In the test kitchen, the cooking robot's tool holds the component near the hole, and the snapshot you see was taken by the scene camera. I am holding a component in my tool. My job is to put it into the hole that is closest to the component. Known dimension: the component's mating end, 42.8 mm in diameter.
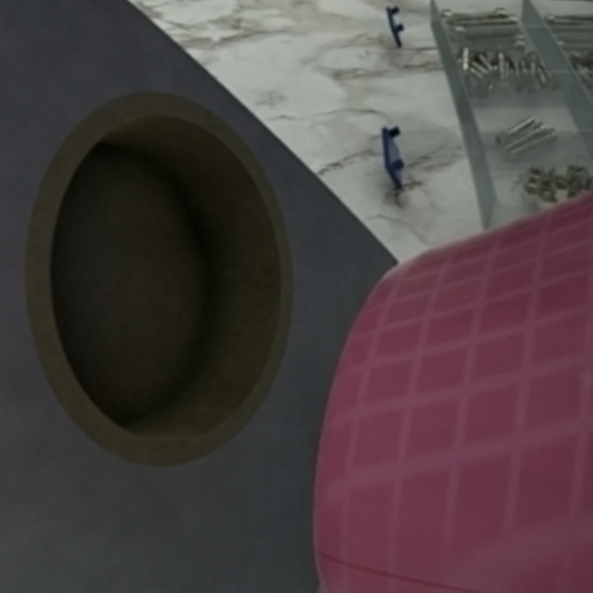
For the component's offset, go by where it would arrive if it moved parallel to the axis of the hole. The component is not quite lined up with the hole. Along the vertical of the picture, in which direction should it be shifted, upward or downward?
Upward
